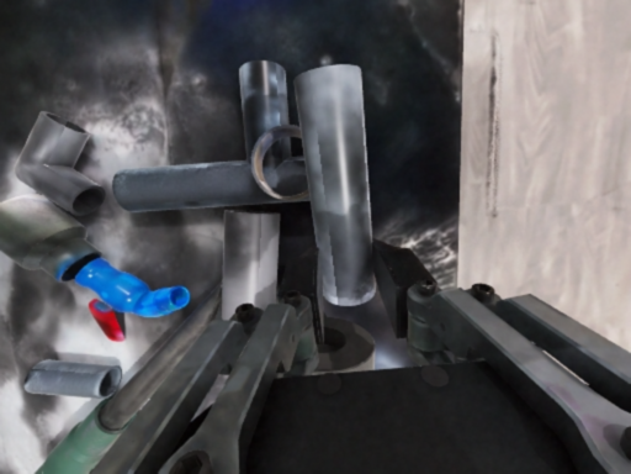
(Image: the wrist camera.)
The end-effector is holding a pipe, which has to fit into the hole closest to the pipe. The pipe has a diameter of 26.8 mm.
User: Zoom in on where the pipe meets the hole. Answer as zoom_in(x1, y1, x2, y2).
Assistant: zoom_in(190, 70, 520, 400)
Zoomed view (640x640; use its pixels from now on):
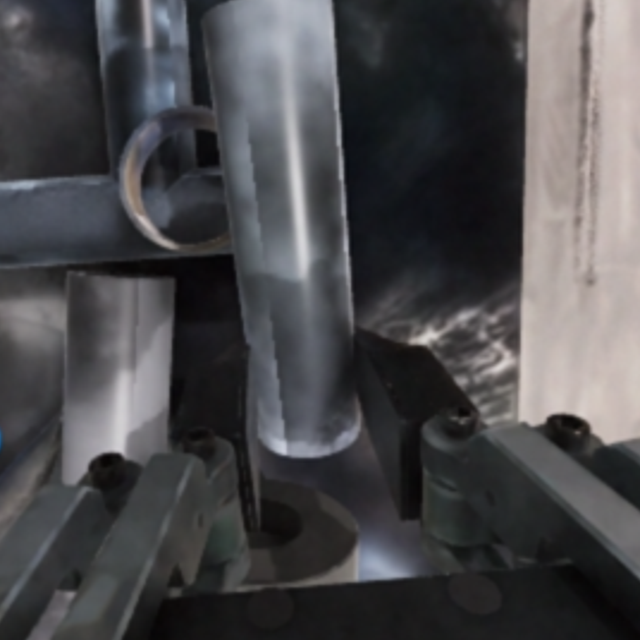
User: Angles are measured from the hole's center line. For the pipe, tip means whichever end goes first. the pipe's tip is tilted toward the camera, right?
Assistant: no
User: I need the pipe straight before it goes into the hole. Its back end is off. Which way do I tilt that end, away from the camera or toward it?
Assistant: Away from the camera.
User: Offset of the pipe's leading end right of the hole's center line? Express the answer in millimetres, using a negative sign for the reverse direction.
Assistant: 14
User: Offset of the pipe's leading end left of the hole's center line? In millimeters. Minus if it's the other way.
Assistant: -14
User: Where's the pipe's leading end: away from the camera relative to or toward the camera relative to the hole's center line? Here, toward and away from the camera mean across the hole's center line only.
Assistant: Toward
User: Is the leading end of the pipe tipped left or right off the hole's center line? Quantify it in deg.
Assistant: Right, 7 degrees
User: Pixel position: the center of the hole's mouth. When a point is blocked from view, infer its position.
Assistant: (255, 521)
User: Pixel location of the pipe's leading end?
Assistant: (308, 429)
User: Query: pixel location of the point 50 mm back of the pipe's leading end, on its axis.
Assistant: (289, 243)
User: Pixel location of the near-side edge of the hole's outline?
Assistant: (251, 548)
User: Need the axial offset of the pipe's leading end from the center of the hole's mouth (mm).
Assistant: 29 mm
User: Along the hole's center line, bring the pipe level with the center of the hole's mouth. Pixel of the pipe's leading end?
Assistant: (306, 533)
